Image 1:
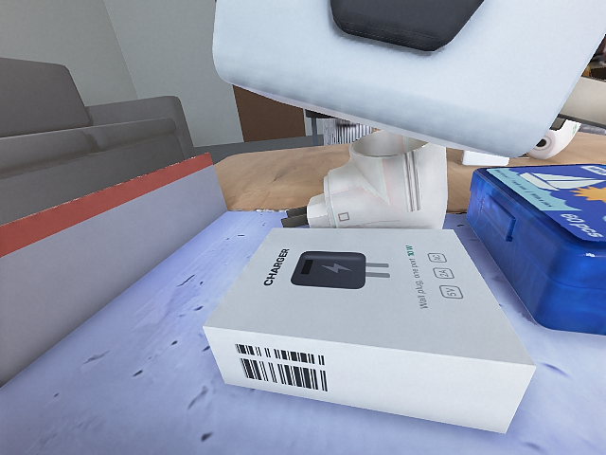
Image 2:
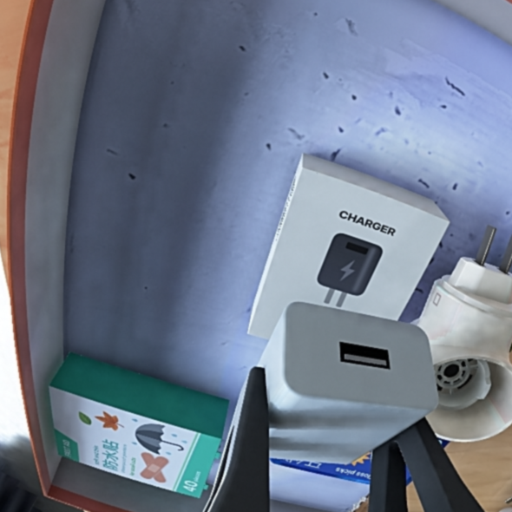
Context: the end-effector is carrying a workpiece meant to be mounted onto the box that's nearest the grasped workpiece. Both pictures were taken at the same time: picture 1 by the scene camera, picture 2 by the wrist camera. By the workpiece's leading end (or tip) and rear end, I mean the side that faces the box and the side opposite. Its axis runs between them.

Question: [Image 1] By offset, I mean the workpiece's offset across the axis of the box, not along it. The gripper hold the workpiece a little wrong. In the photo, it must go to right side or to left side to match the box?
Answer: Left side
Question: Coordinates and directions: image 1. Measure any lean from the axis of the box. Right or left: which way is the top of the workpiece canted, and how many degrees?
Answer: Right, 19 degrees
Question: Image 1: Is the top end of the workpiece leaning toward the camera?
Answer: No
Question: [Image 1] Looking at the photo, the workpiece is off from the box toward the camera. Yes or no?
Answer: Yes
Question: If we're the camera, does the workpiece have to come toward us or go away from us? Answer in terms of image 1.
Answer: away from us
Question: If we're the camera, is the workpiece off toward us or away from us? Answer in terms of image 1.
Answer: toward us
